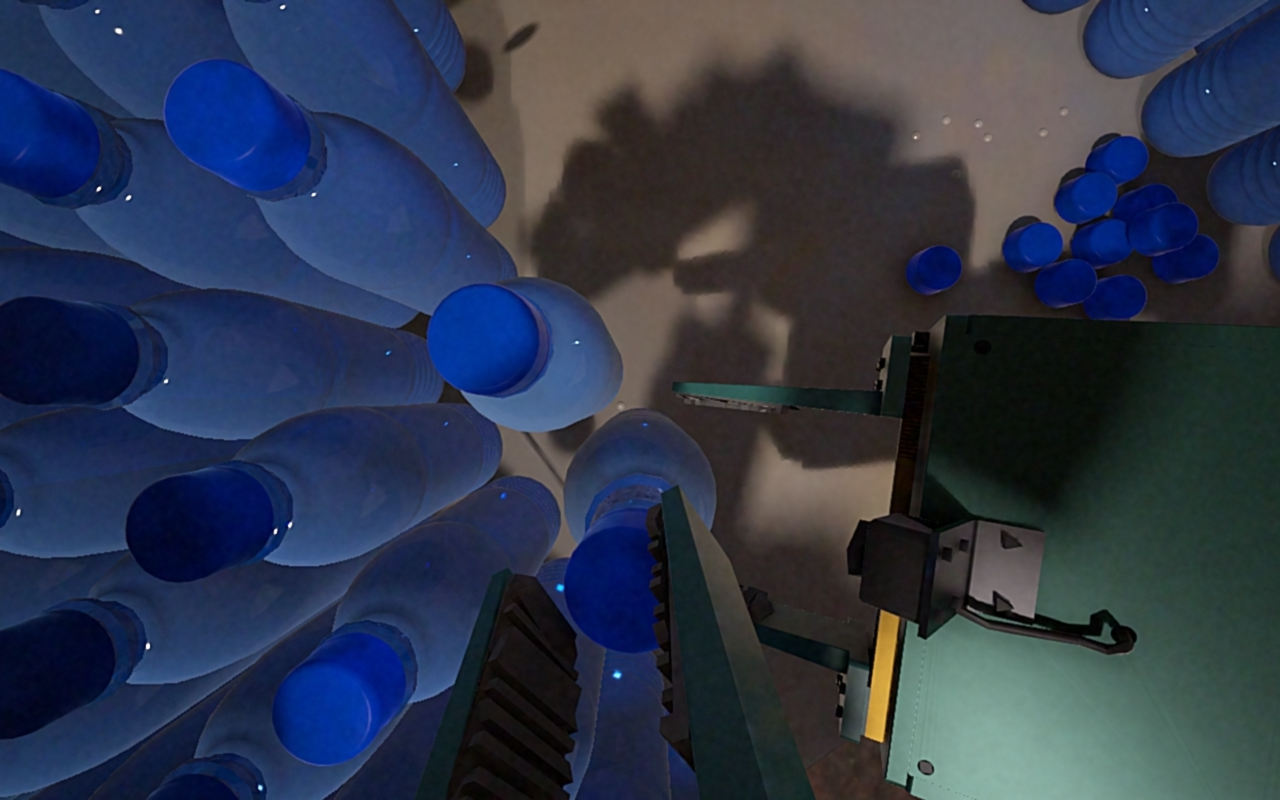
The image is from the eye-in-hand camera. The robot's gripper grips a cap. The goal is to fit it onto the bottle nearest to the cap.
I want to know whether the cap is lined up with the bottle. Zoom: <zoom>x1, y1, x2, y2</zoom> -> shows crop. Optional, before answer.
<zoom>530, 440, 720, 630</zoom>
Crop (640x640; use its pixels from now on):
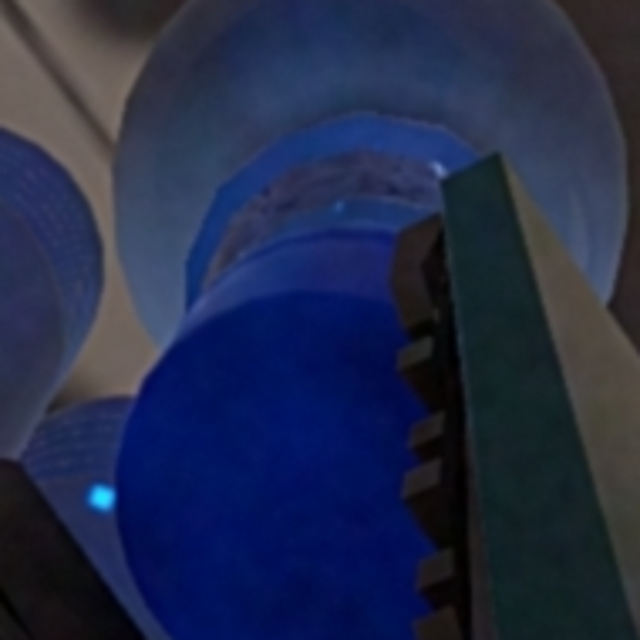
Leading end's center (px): [359, 425]
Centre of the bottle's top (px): [367, 359]
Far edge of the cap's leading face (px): [358, 620]
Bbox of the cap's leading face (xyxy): [163, 226, 564, 620]
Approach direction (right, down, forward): [0.00, -0.01, 1.00]
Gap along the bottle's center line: 5.6 mm
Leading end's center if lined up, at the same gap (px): [367, 384]
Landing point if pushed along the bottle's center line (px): [360, 398]
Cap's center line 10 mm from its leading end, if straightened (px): [358, 480]
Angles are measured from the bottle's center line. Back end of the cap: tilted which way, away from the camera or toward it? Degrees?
Away from the camera, 4.8°
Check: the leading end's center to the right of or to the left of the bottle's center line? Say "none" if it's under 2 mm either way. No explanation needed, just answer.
none
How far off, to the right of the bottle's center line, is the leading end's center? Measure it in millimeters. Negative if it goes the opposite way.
-0.5
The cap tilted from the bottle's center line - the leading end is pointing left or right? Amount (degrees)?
Right, 10.1°
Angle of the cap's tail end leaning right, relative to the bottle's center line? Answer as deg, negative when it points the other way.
-10.1
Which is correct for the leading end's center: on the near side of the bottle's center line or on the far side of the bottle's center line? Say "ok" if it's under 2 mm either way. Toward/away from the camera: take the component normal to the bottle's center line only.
Far side
